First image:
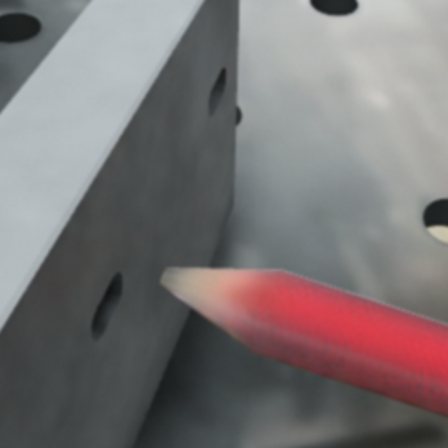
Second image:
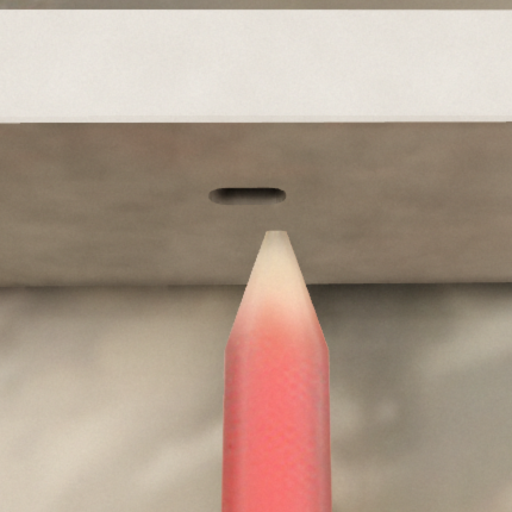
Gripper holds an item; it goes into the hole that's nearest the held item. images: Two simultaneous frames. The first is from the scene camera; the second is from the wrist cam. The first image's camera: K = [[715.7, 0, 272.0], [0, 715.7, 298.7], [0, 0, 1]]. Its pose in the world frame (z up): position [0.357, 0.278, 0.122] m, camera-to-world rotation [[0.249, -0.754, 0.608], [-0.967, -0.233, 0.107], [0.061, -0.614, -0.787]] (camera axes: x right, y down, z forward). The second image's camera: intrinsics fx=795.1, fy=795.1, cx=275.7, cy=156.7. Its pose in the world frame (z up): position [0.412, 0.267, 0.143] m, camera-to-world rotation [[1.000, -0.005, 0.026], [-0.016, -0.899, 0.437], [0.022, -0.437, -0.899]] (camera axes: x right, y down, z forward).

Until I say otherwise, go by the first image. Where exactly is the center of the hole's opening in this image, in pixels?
(107, 306)

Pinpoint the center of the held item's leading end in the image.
(163, 276)

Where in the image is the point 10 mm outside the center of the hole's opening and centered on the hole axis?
(176, 323)

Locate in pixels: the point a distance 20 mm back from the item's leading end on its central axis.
(303, 322)

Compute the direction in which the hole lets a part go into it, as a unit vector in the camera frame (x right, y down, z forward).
[-0.97, -0.23, 0.11]

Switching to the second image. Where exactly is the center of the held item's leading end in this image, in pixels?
(276, 231)

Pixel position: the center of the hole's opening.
(247, 196)

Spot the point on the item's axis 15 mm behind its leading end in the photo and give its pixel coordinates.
(276, 351)

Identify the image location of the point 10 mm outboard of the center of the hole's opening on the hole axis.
(247, 265)

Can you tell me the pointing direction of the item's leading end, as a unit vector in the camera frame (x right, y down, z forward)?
[0.00, -0.94, 0.33]

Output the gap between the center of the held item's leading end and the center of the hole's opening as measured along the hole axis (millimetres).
7

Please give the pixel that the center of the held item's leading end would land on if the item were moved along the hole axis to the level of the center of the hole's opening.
(275, 182)

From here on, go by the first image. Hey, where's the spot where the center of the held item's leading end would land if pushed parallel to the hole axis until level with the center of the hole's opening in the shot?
(114, 264)

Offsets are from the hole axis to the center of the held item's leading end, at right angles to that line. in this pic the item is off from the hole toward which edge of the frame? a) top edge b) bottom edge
a

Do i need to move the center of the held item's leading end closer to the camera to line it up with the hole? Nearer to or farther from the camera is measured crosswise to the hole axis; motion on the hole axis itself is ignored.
no

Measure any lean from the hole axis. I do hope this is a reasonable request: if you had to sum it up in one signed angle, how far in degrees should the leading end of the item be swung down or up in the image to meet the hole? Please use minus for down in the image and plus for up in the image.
-4°

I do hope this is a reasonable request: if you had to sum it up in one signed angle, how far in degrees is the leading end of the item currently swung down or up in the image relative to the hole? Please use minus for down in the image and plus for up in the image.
+4°

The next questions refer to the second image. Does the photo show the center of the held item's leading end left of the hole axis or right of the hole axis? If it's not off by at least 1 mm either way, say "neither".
right

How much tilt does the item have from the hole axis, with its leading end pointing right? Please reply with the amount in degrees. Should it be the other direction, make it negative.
1
